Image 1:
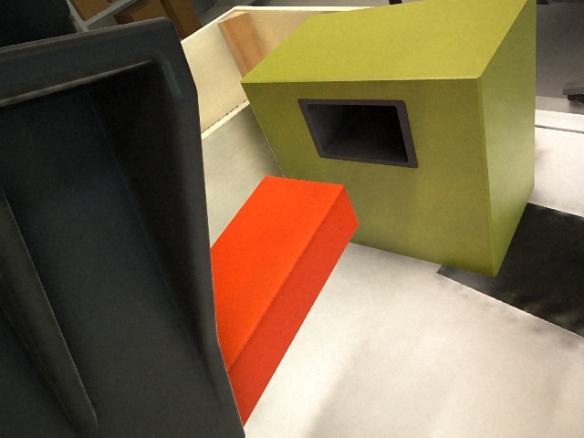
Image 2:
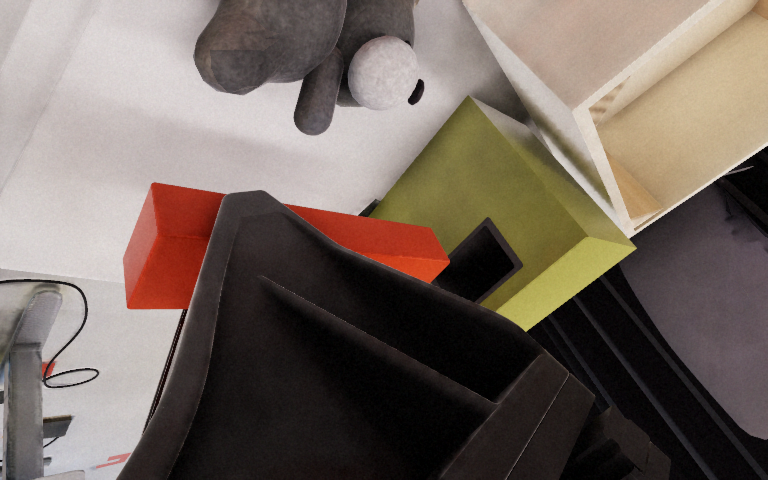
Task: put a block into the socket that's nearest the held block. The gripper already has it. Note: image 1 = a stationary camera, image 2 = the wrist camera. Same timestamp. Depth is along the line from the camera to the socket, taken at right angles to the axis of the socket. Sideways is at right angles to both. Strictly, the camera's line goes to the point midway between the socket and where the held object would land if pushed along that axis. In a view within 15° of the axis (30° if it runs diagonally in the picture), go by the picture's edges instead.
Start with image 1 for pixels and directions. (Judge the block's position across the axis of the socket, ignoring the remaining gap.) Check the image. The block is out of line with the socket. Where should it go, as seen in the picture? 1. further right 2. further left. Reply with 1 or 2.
2
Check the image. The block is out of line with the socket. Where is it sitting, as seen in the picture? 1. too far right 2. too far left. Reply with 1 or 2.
1
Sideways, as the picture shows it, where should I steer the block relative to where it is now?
Further left
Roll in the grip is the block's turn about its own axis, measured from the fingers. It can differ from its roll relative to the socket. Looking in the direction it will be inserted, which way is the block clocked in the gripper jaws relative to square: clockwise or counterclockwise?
Clockwise
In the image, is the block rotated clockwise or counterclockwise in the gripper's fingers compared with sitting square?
clockwise
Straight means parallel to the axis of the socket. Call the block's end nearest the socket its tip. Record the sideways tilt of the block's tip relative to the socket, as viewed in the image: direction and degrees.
Left, 3°
